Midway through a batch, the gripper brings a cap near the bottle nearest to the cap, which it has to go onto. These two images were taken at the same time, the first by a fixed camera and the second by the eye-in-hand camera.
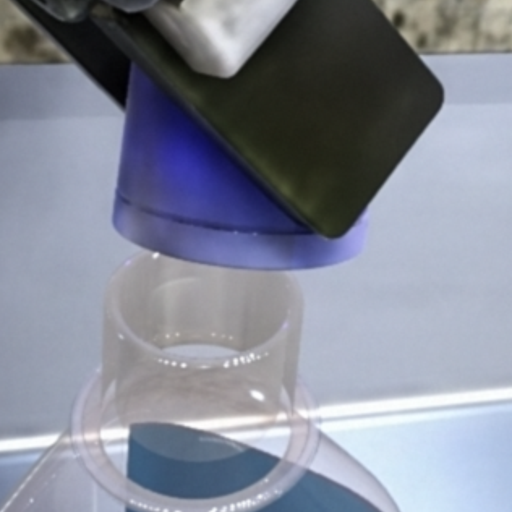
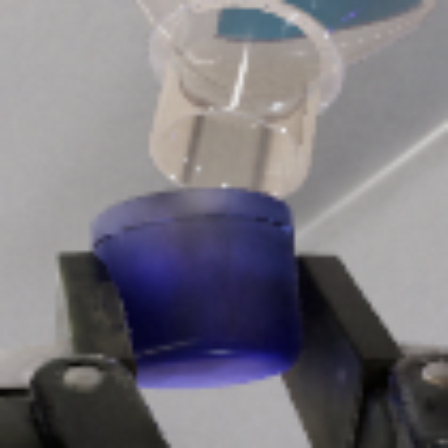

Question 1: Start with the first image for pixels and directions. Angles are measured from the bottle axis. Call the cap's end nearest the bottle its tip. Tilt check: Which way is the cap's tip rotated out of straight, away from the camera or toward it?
The tip is rotated 20° toward the camera.
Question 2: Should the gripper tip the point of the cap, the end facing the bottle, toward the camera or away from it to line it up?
Away from it
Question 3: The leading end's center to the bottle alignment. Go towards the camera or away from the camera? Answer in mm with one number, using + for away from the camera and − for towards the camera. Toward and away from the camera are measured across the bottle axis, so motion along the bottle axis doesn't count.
2.0
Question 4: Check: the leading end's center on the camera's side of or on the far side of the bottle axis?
Camera's side
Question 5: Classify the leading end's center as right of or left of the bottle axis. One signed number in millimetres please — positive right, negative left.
3.7
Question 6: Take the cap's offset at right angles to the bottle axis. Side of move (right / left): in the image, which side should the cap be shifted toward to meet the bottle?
Left
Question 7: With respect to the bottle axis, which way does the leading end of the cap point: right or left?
Left
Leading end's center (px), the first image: (239, 231)
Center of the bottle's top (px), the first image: (204, 297)
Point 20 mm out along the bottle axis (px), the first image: (213, 160)
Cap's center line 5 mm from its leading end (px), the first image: (243, 190)
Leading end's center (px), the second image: (191, 221)
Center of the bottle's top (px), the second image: (228, 157)
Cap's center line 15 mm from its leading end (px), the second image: (198, 318)
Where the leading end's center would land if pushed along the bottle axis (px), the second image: (204, 159)
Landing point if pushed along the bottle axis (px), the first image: (233, 309)
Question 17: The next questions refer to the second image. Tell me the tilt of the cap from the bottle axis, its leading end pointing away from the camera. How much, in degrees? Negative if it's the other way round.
-14
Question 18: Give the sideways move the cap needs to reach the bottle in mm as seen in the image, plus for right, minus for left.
+3.7 mm
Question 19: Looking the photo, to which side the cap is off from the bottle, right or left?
Left
